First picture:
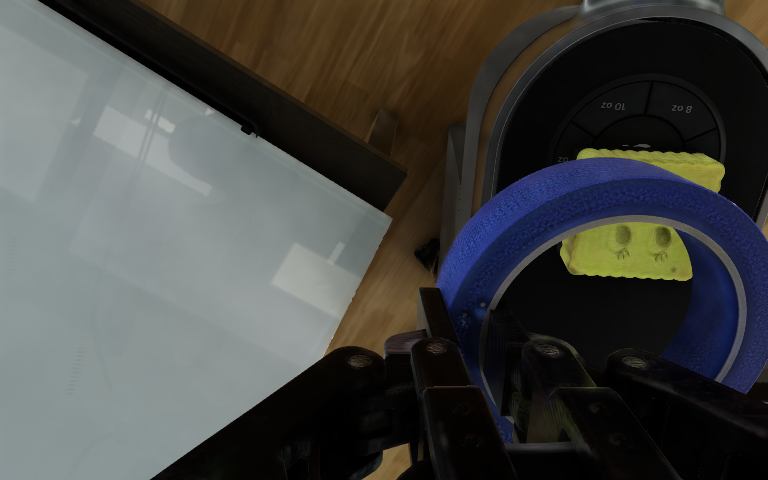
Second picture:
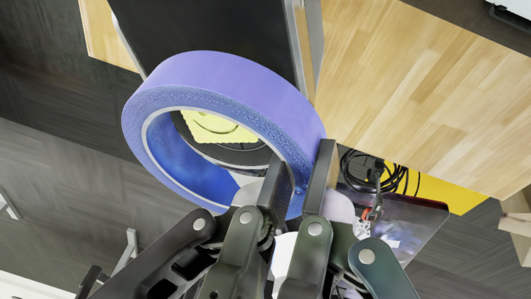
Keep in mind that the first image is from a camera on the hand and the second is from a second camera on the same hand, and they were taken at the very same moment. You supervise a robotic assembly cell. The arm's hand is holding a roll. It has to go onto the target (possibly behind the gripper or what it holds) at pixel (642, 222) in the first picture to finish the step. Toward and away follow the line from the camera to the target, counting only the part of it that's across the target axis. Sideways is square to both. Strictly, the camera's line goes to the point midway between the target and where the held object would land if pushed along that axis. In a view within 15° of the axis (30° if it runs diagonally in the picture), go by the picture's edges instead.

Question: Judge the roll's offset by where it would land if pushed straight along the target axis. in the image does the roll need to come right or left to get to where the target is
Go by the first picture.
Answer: right
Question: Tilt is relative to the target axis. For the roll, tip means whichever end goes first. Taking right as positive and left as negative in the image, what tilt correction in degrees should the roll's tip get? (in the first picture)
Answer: 6°
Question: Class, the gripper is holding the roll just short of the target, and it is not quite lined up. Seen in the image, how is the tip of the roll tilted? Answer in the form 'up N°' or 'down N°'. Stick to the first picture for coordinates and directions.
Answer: down 3°
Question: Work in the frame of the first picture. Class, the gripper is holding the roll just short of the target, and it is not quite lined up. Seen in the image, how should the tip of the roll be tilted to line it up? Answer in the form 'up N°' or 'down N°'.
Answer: up 3°
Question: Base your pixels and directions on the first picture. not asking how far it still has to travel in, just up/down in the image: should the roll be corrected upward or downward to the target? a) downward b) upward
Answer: b
